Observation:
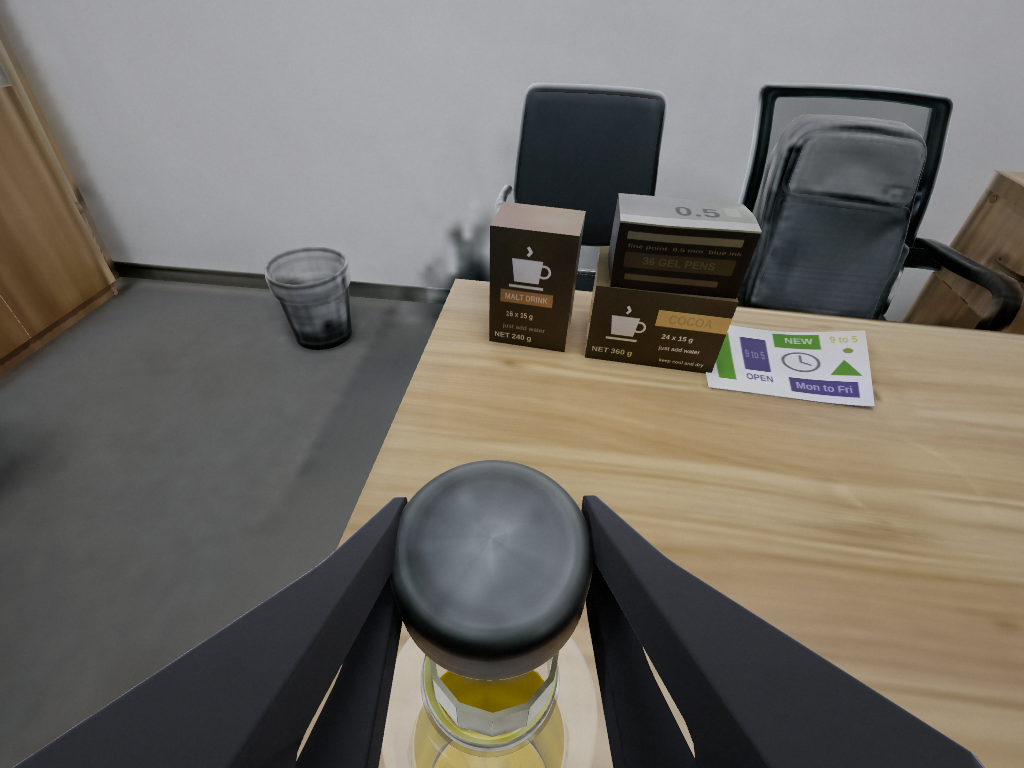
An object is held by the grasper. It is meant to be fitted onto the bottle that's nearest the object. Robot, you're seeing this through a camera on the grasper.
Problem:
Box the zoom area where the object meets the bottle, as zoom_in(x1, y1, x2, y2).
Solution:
zoom_in(240, 348, 660, 768)
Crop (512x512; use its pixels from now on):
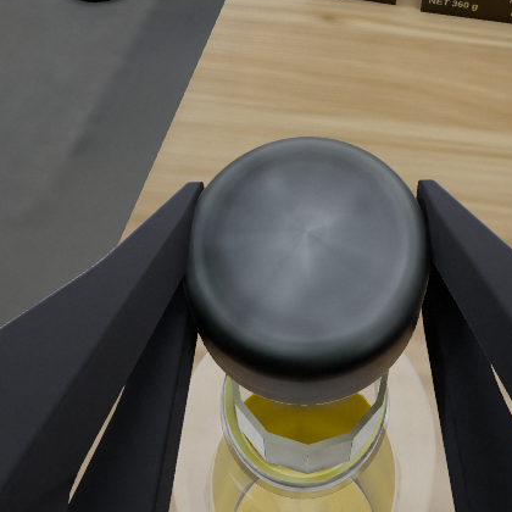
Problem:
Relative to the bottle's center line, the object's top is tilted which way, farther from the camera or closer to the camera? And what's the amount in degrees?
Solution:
closer, 6°
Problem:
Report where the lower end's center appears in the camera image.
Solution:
x=307, y=277
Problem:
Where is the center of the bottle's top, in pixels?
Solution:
x=309, y=358
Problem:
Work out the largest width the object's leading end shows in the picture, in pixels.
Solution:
232 px
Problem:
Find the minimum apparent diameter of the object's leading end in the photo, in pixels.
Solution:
226 px
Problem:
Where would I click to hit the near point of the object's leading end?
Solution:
x=304, y=406
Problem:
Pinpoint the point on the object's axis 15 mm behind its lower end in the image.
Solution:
x=306, y=240
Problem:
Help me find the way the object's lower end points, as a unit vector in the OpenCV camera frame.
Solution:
[-0.02, 0.69, 0.73]
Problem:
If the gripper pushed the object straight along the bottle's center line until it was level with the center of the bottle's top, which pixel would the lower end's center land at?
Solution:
x=305, y=359
